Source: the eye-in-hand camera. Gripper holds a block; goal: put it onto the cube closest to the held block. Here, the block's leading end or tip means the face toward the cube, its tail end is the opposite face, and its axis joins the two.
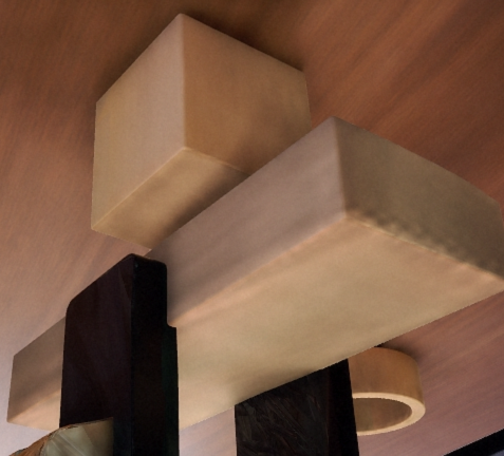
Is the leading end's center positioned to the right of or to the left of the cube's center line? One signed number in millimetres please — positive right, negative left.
1
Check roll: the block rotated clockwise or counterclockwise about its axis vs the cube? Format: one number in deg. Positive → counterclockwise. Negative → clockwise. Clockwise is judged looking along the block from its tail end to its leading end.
1
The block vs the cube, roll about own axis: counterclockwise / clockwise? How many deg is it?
Counterclockwise, 1°
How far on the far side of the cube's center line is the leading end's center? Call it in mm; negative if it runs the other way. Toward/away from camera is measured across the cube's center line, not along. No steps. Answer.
3
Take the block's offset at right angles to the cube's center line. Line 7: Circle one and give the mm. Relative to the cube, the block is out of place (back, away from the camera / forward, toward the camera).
Back, away from the camera, 3 mm
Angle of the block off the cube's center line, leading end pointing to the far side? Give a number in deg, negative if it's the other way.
-1
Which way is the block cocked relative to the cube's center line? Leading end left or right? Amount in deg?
Right, 1°
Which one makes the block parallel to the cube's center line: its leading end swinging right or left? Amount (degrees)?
Left, 1°
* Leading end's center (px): (209, 284)
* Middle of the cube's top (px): (202, 218)
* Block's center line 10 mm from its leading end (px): (210, 340)
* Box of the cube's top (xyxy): [86, 146, 326, 274]
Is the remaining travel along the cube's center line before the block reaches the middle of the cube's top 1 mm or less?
No
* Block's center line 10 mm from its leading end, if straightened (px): (211, 340)
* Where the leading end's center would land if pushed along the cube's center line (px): (206, 225)
